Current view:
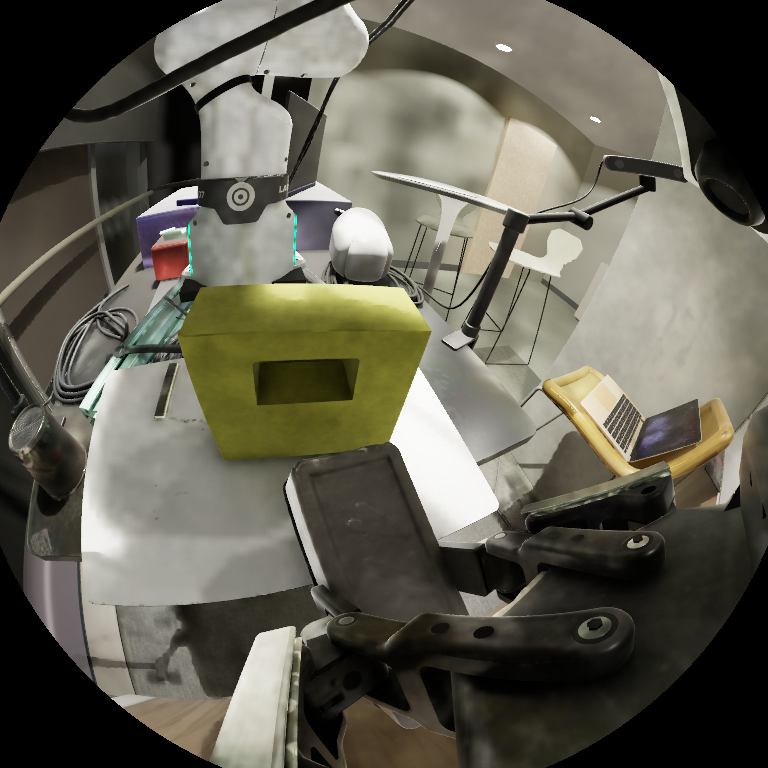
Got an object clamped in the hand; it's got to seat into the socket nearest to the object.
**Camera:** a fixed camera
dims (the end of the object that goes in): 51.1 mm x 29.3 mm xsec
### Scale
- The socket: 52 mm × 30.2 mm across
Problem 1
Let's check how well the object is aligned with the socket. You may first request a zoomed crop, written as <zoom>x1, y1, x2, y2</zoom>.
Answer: <zoom>140, 280, 540, 680</zoom>
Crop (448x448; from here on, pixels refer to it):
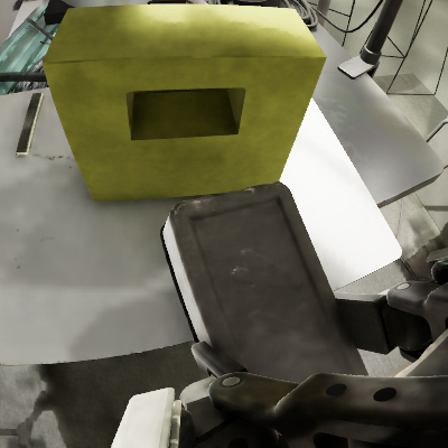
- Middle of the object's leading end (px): (218, 201)
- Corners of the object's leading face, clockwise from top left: (170, 200), (279, 177), (254, 200), (162, 222)
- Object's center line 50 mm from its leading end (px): (263, 317)
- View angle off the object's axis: 76°
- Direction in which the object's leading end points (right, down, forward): [-0.36, -0.83, 0.42]
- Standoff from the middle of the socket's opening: 37.1 mm
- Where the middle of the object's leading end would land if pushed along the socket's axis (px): (206, 133)
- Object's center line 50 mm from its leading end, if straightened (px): (247, 323)
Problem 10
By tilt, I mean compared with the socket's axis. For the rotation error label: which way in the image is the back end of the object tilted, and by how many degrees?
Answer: Right, 8°
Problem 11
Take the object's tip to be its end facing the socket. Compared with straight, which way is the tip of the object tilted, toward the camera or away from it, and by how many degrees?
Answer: Toward the camera, 14°
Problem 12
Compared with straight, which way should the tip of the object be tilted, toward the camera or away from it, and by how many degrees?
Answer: Away from the camera, 14°
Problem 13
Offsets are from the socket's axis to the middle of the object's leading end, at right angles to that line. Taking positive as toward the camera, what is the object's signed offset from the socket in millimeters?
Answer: -13.9 mm
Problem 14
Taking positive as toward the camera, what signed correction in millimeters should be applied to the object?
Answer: +13.9 mm
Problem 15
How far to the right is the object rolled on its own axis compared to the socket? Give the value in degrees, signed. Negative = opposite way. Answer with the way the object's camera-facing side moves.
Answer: 8
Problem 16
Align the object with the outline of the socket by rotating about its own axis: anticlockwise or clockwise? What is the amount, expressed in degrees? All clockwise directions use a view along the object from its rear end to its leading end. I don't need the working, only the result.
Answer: Anticlockwise, 8°
